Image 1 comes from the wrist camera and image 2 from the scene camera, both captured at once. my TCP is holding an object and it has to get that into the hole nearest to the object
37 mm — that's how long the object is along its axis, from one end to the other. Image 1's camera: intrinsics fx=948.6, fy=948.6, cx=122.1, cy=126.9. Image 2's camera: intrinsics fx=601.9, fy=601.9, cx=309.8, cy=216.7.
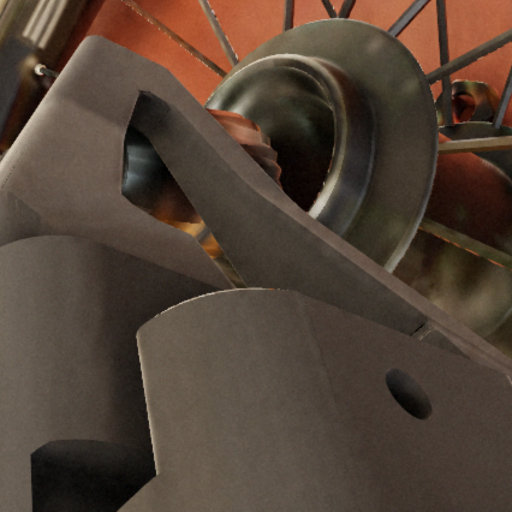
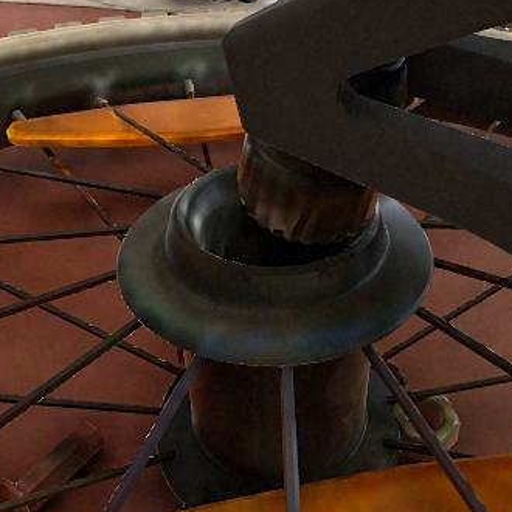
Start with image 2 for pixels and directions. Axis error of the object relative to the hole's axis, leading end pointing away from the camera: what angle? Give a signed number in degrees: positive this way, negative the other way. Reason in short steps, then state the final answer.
Leading end at (303, 200)
10 mm back along its center line: (315, 155)
If it were straight, that would be at (304, 149)
The difference has a component of 4.8 px nearer to the camera
At about 2.92 px/mm, that's 4.8 / 2.92 = 1.6 mm
Its tail end leans asin(1.6 / 10) = 9° that way, so its leading end points further from the camera
=> 9
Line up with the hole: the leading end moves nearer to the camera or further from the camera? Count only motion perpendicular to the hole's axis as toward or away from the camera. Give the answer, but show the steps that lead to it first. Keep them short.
Image 2: leading end at (303, 200), hole at (276, 205)
Image 1: leading end at (231, 186), hole at (250, 156)
Let g be the gap along the axis, d the offset away from image 2's camera, and s the offset to the right in image 2
s ≈ 4.9 mm
In image 2 it looks 0.8 mm out along the axis: 0.84 g + 0.55 d - 0.01 s = 0.8
In image 1 it looks 5.7 mm across the axis (down is positive): -0.97 d + 0.24 s = 5.7
Solving: g = 4.1 mm, d = -4.7 mm
=> Further
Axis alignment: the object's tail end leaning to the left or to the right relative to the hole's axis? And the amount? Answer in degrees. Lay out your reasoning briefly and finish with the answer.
Leading end at (303, 200)
10 mm back along its center line: (315, 155)
If it were straight, that would be at (304, 149)
The difference has a component of 10.7 px to the right
At about 6.16 px/mm, that's 10.7 / 6.16 = 1.7 mm
Its tail end leans asin(1.7 / 10) = 10° that way, so its leading end points to the left
=> 10° right
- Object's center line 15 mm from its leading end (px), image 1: (165, 177)
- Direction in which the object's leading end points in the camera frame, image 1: [0.75, 0.12, 0.65]
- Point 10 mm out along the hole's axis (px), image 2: (275, 157)
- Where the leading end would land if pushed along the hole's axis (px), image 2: (303, 220)
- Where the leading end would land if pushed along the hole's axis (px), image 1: (248, 193)
